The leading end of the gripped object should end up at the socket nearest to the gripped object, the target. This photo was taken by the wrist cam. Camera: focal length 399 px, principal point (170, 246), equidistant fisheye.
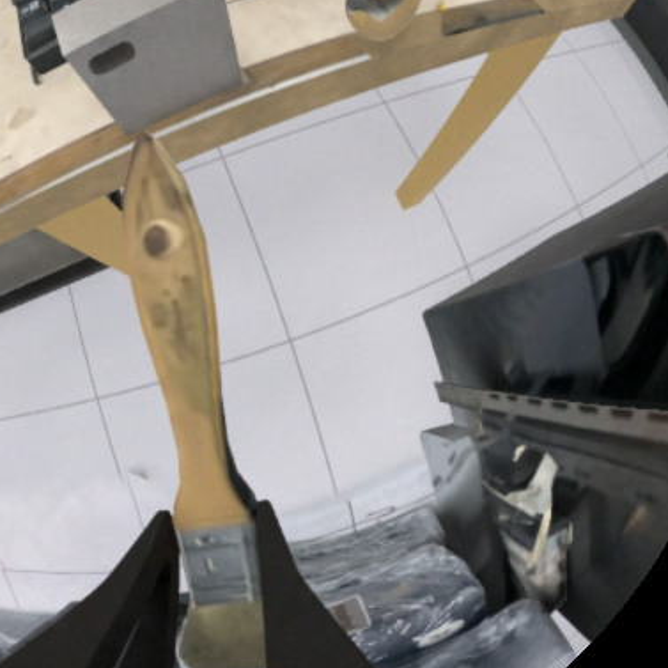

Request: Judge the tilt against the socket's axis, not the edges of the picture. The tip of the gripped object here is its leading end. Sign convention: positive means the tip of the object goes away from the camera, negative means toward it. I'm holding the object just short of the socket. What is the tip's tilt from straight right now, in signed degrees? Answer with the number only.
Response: -7

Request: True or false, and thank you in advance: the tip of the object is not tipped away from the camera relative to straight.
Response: True

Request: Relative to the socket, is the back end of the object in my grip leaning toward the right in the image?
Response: No

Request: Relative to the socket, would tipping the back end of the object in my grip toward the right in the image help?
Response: Yes

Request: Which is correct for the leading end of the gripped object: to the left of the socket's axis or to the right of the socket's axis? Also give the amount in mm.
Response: 0.3 mm right

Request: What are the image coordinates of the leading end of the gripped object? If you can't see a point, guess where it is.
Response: (144, 133)

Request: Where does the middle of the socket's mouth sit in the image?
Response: (112, 58)

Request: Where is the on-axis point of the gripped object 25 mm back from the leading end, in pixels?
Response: (159, 213)

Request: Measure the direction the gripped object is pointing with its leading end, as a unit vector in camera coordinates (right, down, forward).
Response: [-0.18, -0.97, 0.18]

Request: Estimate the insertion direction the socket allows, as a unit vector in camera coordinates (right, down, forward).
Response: [-0.34, -0.89, 0.31]

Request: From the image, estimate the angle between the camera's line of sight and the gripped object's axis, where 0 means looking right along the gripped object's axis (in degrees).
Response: 63

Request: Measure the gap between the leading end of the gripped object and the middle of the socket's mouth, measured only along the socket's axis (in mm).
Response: 34.7

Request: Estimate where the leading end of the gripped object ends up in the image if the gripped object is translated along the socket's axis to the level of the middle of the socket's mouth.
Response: (113, 59)

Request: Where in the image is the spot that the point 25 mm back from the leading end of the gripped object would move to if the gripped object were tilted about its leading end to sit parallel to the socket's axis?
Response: (173, 205)
